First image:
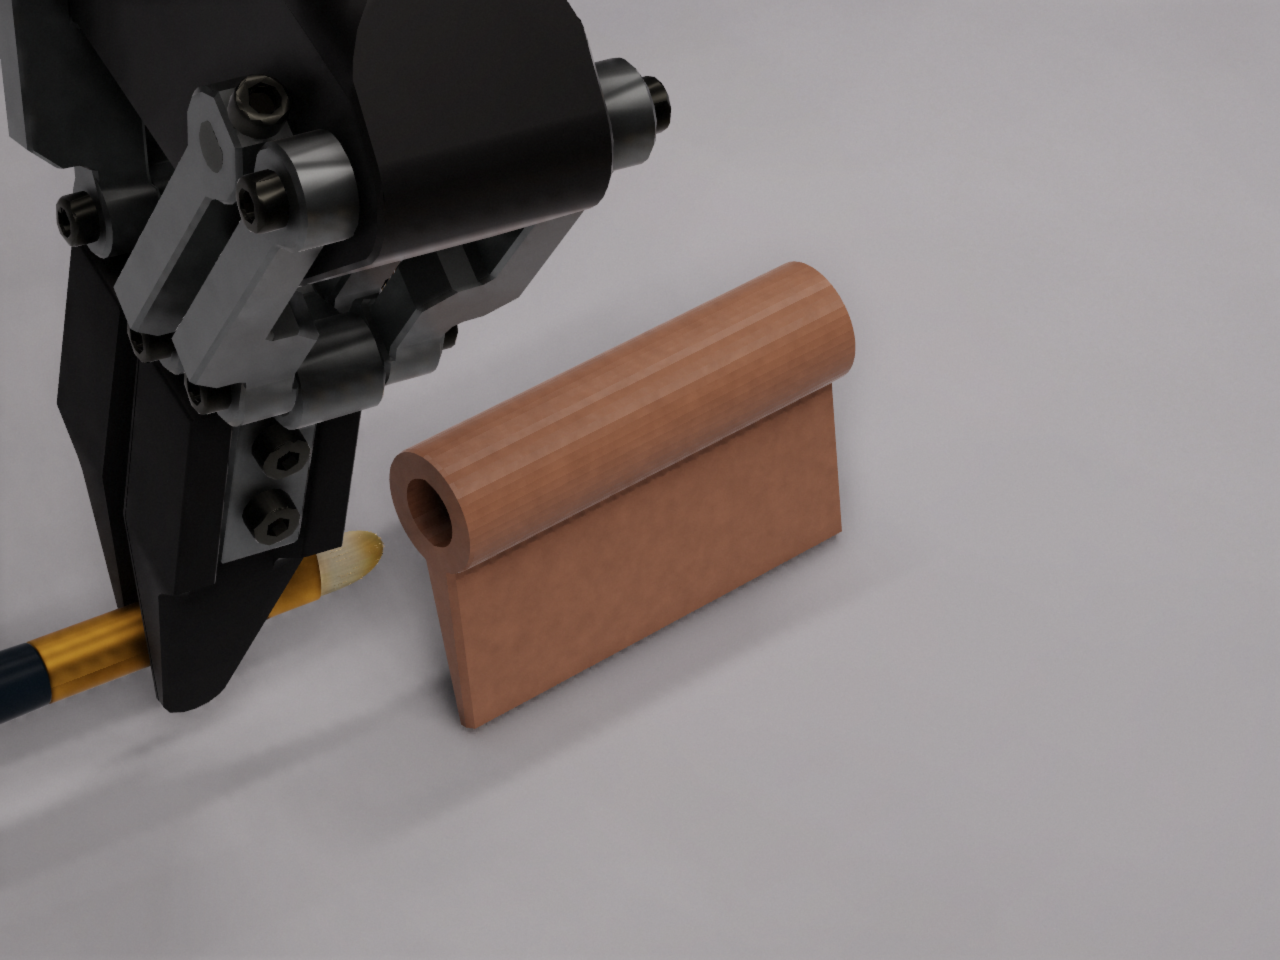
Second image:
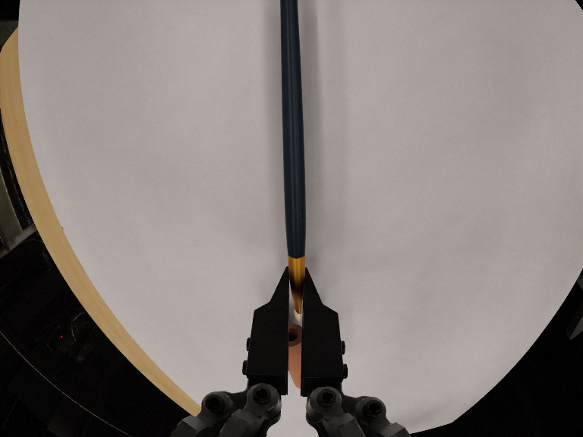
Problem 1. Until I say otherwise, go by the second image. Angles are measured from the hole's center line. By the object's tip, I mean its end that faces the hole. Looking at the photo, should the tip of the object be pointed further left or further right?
It should be pointed further right.
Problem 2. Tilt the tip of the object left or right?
Right
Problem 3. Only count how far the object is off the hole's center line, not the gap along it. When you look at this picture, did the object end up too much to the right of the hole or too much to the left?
right
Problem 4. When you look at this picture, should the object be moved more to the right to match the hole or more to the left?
left
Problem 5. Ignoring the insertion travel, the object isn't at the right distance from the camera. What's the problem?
It's too far from the camera.
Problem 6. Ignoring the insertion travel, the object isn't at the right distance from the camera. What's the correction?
Bring it closer to the camera.
